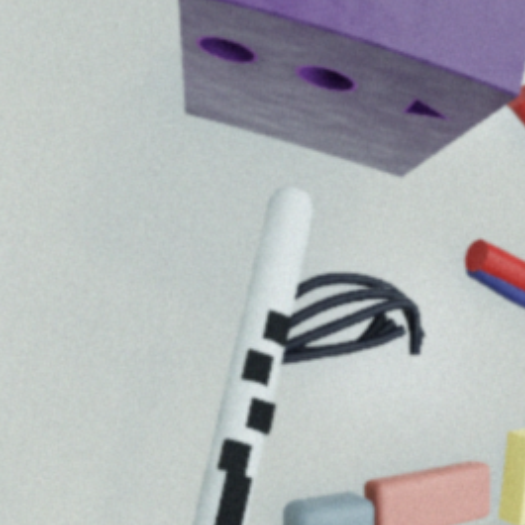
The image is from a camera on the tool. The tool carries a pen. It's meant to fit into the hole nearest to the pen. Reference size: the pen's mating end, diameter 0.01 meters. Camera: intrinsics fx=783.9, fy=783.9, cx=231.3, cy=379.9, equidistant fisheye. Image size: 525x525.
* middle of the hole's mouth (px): (326, 78)
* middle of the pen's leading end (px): (292, 196)
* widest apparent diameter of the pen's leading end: 42 px
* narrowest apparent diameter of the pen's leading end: 20 px
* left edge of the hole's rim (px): (298, 71)
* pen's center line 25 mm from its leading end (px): (269, 301)
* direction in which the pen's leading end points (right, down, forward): [0.22, -0.94, 0.26]
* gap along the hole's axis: 0.0291 m
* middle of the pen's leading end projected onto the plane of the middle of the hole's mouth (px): (326, 75)

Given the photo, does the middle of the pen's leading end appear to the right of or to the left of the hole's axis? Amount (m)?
left, 0.0002 m

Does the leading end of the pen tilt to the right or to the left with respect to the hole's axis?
left

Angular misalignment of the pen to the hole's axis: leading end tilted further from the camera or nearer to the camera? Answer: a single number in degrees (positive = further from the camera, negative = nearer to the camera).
18

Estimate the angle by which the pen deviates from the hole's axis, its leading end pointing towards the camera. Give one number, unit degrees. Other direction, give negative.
-18

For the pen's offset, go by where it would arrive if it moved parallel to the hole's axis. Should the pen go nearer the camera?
No
